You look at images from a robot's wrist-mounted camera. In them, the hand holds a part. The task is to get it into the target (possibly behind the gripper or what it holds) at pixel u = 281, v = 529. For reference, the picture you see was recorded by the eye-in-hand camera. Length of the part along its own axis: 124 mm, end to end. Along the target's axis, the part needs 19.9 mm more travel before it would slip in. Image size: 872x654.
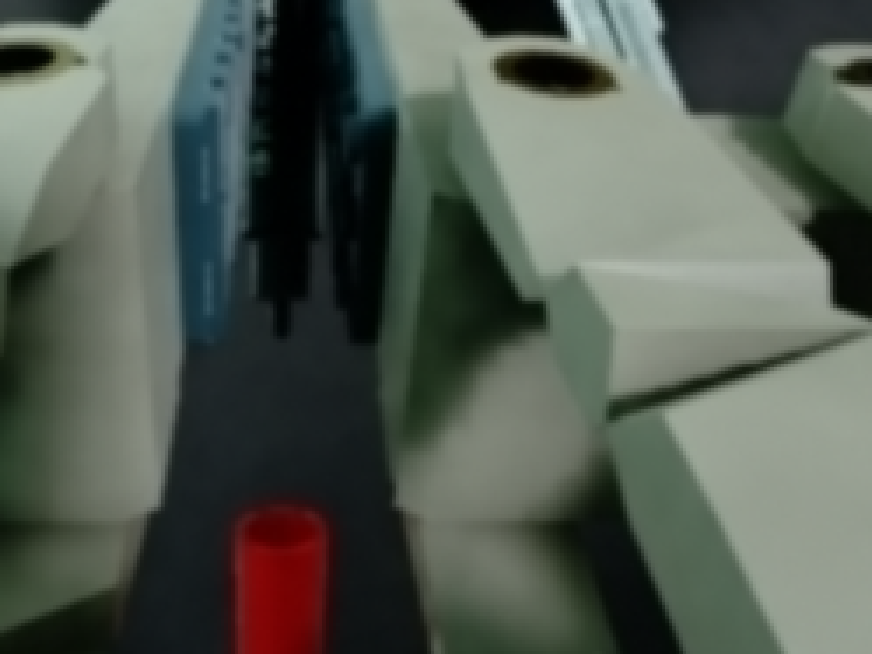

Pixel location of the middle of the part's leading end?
(280, 339)
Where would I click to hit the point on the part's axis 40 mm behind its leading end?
(285, 19)
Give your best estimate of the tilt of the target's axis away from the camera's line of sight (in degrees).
63°
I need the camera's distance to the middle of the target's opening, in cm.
9.7 cm
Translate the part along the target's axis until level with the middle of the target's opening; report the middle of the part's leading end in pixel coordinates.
(278, 518)
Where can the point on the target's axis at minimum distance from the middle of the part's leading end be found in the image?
(283, 345)
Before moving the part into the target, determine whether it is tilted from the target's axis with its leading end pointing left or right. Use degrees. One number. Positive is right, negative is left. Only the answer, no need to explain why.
0
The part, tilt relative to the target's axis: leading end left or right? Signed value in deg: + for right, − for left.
0
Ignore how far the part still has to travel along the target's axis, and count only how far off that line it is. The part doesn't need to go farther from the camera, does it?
No, it doesn't.
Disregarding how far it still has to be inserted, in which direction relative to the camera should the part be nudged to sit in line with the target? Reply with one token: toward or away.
toward
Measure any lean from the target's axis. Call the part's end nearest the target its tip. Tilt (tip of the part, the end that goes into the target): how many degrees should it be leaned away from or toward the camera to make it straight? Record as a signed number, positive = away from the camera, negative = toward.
21°
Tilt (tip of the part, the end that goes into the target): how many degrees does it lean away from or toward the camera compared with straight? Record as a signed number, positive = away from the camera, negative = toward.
-21°
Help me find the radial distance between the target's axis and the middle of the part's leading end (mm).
2 mm
